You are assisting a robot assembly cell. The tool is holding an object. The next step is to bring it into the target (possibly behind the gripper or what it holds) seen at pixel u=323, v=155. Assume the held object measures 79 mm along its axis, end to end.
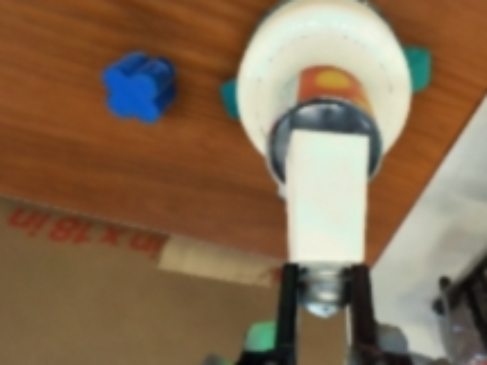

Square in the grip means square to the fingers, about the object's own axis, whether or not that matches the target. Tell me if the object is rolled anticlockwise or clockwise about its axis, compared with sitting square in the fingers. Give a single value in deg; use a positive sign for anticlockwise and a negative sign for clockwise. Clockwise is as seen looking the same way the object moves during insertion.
-10
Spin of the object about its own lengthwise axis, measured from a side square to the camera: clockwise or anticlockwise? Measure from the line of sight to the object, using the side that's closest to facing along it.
clockwise
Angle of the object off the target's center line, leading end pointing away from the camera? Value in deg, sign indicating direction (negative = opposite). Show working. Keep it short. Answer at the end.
If it were straight, the object would be seen about 29° from end-on
It's seen about 63° from end-on
Its rear end leans 63 - 29 = 34° further from the camera, so its leading end points nearer to the camera
=> -34
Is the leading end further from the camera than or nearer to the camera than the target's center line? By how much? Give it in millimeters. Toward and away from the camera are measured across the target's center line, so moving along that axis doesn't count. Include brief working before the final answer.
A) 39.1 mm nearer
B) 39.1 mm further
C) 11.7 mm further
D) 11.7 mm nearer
Leading end at [324, 148], target at [323, 155]
Gap along the axis ≈ 13.7 mm
Pushed straight in, it lands at [323, 136]
Its miss has a component of 19.6 px nearer to the camera
Scale that way ≈ 1.68 px/mm
Offset = 19.6 / 1.68 = 11.7 mm
=> D
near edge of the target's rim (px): [322, 104]
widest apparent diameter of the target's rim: 106 px
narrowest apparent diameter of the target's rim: 93 px
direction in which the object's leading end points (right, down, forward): [0.00, -0.96, 0.27]
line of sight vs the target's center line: 30°
